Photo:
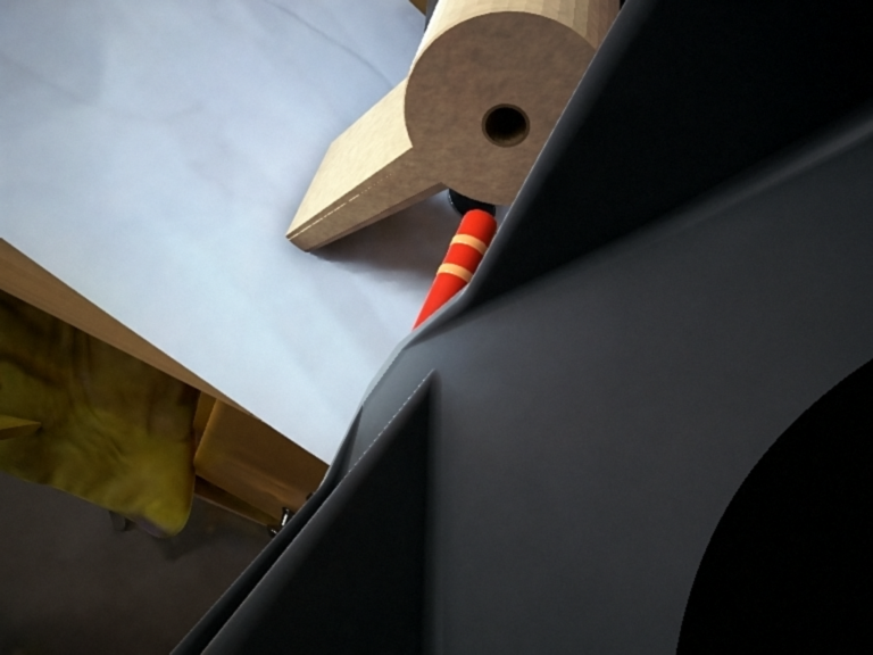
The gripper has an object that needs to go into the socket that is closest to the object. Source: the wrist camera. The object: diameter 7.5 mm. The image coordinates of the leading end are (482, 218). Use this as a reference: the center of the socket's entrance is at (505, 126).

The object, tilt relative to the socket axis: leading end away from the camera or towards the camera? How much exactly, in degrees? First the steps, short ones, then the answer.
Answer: Leading end at (482, 218)
10 mm back along its center line: (464, 258)
If it were straight, that would be at (475, 255)
The difference has a component of 7.0 px away from the camera
At about 3.34 px/mm, that's 7.0 / 3.34 = 2.1 mm
Its tail end leans asin(2.1 / 10) = 12° that way, so its leading end points towards the camera
Final answer: 12° towards

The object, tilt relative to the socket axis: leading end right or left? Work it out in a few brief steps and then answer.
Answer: Leading end at (482, 218)
10 mm back along its center line: (464, 258)
If it were straight, that would be at (475, 255)
The difference has a component of 9.5 px left
At about 5.14 px/mm, that's 9.5 / 5.14 = 1.8 mm
Its tail end leans asin(1.8 / 10) = 10° that way, so its leading end points right
Final answer: Right

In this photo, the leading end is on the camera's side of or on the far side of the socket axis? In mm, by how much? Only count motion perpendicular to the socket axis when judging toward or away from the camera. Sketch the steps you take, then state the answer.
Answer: Leading end at (482, 218), socket at (505, 126)
Gap along the axis ≈ 22.9 mm
Pushed straight in, it lands at (497, 146)
Its miss has a component of 20.8 px away from the camera
Scale that way ≈ 3.94 px/mm
Offset = 20.8 / 3.94 = 5.3 mm
Final answer: 5.3 mm to the far side

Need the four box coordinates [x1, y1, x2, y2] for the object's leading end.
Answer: [466, 206, 499, 229]

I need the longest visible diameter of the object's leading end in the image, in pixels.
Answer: 35

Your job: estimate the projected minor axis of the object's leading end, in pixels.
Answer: 19

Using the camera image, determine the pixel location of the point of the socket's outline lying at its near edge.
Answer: (509, 107)

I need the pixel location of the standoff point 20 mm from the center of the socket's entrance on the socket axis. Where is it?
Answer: (492, 189)

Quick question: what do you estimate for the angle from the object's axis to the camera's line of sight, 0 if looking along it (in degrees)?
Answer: 58

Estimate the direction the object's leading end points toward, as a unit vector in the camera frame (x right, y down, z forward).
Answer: [0.39, -0.87, 0.30]
